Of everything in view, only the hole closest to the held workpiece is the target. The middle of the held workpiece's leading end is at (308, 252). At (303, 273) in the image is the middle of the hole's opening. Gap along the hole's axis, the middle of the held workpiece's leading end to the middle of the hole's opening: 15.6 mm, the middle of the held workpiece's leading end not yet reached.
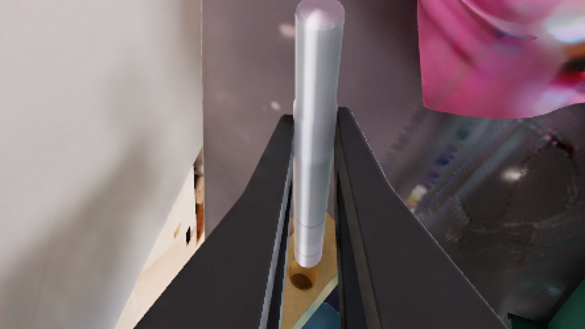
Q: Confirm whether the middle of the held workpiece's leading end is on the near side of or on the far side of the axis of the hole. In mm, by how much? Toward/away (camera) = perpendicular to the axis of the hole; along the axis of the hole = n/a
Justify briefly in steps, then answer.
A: Leading end at (308, 252), hole at (303, 273)
Gap along the axis ≈ 15.6 mm
Pushed straight in, it lands at (304, 265)
Its miss has a component of 7.8 px to the far side
Scale that way ≈ 2.61 px/mm
Offset = 7.8 / 2.61 = 3.0 mm
Answer: 3.0 mm to the far side
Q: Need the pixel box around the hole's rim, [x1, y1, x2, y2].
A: [288, 257, 318, 289]
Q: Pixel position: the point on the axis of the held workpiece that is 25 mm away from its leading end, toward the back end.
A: (309, 228)
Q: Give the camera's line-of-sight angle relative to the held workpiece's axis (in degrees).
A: 18
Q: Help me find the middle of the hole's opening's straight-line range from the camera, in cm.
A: 23.1 cm
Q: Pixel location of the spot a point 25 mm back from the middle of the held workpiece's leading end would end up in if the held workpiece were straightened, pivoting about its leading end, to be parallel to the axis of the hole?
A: (314, 229)
